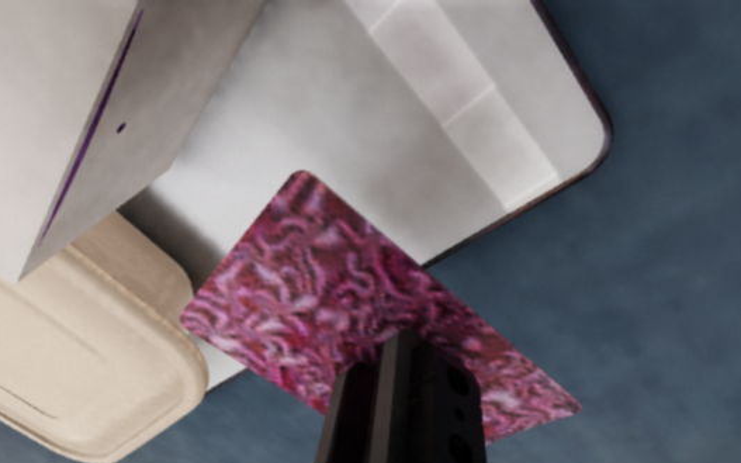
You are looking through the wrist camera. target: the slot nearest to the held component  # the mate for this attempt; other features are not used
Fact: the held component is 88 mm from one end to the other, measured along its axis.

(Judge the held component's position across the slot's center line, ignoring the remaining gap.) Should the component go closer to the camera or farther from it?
Farther
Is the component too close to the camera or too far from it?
Too close
